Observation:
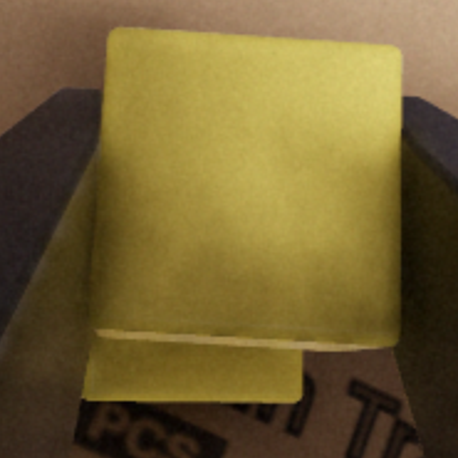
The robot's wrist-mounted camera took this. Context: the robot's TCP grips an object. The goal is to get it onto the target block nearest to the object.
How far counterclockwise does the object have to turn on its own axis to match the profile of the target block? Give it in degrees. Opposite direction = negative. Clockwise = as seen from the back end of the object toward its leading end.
+2
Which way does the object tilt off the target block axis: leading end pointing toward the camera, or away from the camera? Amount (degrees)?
away, 12°
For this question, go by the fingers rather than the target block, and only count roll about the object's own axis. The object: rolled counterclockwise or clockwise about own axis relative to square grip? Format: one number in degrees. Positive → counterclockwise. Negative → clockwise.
-2
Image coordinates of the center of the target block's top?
[198, 284]
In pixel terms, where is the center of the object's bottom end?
[224, 218]
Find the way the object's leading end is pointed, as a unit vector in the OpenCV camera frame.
[-0.04, 0.26, 0.97]
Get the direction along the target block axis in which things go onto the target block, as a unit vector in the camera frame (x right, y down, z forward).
[-0.25, 0.20, 0.95]
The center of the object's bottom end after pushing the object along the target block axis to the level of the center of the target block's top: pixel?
[194, 226]
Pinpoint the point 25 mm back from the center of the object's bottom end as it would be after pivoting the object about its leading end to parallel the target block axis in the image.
[313, 196]
